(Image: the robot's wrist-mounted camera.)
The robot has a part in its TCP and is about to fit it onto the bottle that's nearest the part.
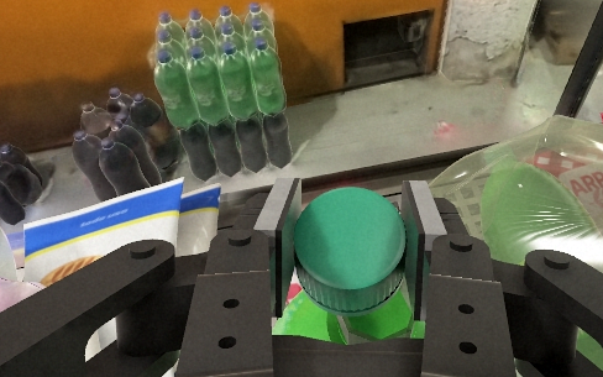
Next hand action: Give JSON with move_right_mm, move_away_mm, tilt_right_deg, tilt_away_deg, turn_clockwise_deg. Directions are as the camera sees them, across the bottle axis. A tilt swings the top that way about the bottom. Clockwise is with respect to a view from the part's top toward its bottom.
{"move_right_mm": 8.6, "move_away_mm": -3.5, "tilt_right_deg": 0, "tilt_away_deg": 1, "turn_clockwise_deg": 0}
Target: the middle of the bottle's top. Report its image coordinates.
(378, 299)
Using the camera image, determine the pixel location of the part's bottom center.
(350, 261)
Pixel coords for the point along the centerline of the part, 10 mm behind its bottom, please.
(350, 244)
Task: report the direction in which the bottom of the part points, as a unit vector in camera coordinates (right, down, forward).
[0.01, 0.68, 0.73]
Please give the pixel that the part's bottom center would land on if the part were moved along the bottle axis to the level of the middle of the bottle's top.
(351, 287)
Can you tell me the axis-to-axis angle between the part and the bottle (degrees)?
1
